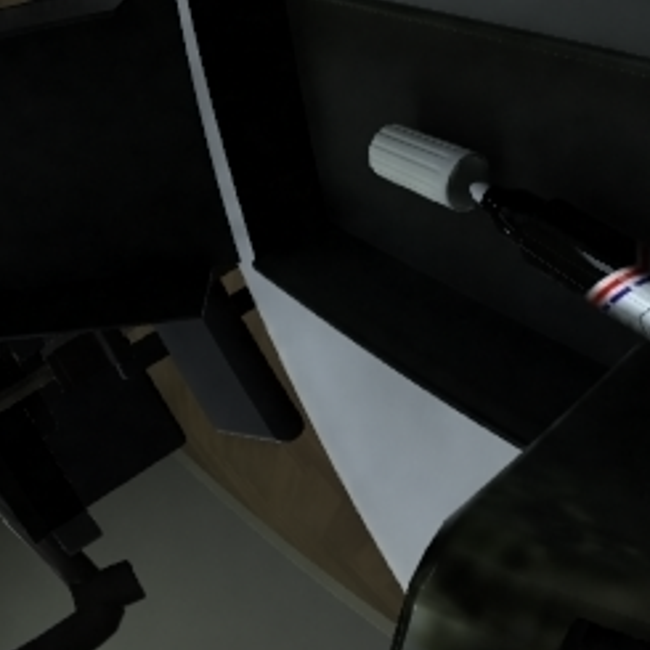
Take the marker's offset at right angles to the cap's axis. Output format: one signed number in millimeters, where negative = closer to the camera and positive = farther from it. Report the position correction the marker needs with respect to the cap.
2
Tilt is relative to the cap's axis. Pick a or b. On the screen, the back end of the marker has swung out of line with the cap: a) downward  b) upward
a
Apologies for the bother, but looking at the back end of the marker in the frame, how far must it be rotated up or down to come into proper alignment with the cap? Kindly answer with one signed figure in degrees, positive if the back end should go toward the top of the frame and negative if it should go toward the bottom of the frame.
+8°
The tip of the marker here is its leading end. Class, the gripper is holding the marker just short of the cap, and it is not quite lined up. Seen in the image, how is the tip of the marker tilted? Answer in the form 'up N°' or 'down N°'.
up 8°
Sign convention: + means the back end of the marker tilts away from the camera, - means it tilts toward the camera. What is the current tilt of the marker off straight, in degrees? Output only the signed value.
+4
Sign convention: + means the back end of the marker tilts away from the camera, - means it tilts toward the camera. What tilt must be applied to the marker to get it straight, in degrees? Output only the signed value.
-4
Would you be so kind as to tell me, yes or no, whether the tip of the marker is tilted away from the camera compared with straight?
No
